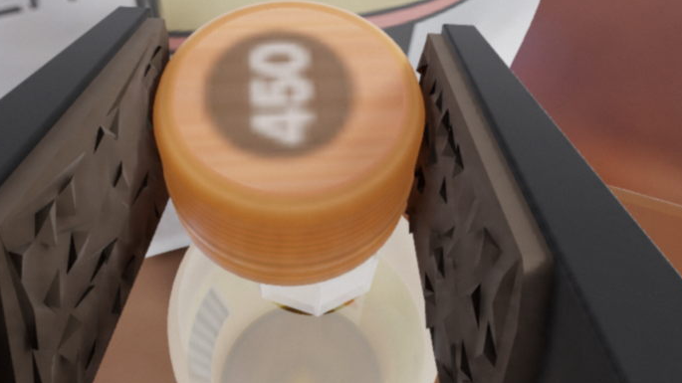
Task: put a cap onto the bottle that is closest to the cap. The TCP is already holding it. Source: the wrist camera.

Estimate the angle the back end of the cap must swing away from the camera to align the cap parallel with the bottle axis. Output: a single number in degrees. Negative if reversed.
-1
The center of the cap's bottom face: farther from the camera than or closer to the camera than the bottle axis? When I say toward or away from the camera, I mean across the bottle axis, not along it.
closer
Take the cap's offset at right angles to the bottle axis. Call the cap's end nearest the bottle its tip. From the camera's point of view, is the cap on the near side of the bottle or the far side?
The near side.
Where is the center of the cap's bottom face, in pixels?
(290, 173)
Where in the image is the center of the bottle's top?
(314, 208)
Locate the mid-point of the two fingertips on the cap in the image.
(293, 112)
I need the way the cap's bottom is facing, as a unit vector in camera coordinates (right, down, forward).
[-0.04, 0.57, 0.82]
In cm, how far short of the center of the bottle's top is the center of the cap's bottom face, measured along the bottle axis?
1.99 cm
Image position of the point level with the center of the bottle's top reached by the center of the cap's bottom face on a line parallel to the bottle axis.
(290, 231)
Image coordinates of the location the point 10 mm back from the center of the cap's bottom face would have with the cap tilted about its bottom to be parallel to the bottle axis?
(290, 134)
